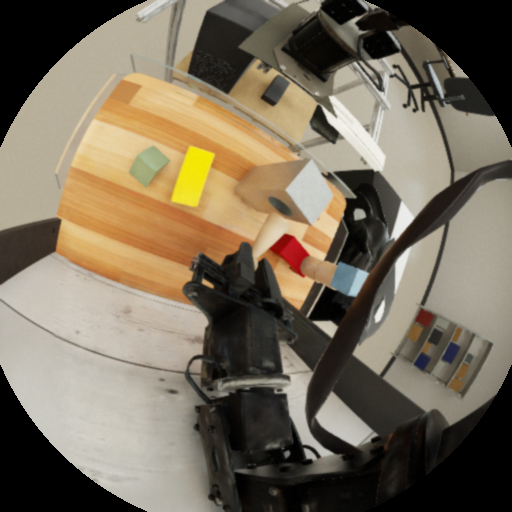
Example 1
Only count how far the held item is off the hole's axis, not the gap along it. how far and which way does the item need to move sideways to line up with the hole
8 mm left
